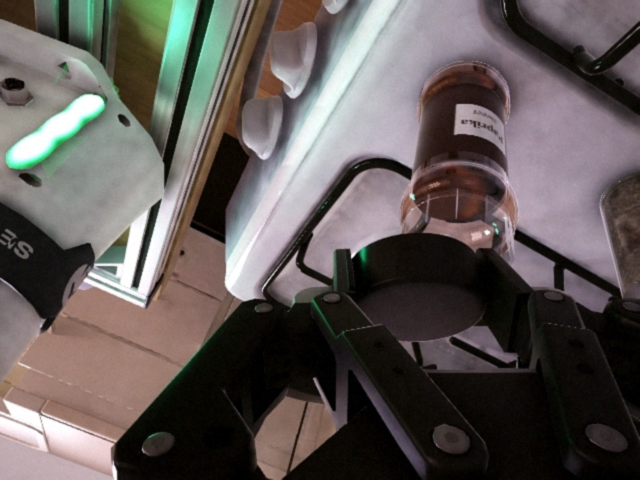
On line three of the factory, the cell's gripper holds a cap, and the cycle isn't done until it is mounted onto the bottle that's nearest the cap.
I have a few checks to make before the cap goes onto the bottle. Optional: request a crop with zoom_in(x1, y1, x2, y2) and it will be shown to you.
zoom_in(200, 80, 570, 450)
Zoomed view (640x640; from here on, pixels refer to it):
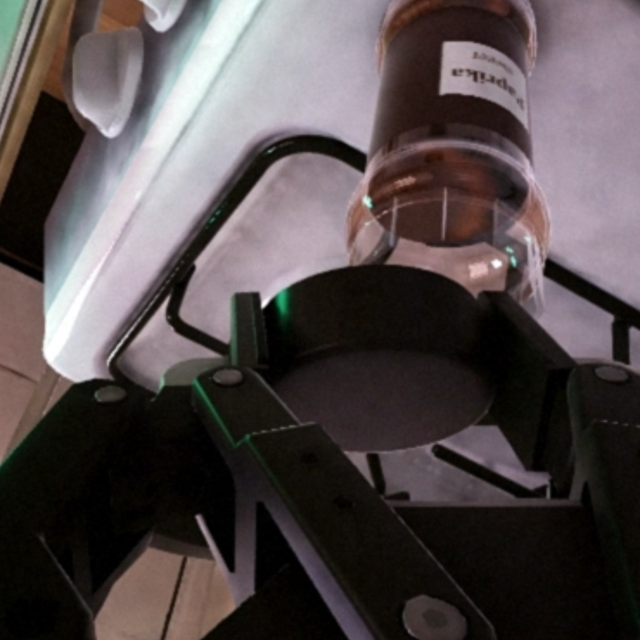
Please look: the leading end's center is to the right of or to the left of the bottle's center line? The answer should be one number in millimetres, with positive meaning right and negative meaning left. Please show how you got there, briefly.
Leading end at [365, 331], bottle at [439, 305]
Gap along the axis ≈ 10.6 mm
Pushed straight on, it lands at [370, 295]
Its miss has a component of 69.9 px left
Scale that way ≈ 4.47 px/mm
Offset = 69.9 / 4.47 = 15.6 mm
Answer: -15.6
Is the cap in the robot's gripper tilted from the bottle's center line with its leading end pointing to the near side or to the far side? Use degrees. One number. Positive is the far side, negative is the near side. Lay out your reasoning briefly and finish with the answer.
Leading end at [365, 331]
10 mm back along its center line: [369, 370]
If it were straight, that would be at [361, 367]
The difference has a component of 2.7 px to the far side
At about 2.72 px/mm, that's 2.7 / 2.72 = 1.0 mm
Its rear end leans asin(1.0 / 10) = 6° that way, so its leading end points to the near side
Answer: -6
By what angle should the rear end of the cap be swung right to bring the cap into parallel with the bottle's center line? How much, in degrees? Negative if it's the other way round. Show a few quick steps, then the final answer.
Leading end at [365, 331]
10 mm back along its center line: [369, 370]
If it were straight, that would be at [361, 367]
The difference has a component of 8.6 px right
At about 4.73 px/mm, that's 8.6 / 4.73 = 1.8 mm
Its rear end leans asin(1.8 / 10) = 10° that way, so its leading end points left
Answer: -10
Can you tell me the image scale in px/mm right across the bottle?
4.6
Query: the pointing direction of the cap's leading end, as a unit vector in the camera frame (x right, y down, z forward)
[0.04, -0.80, 0.60]
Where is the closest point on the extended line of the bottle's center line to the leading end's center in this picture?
[438, 341]
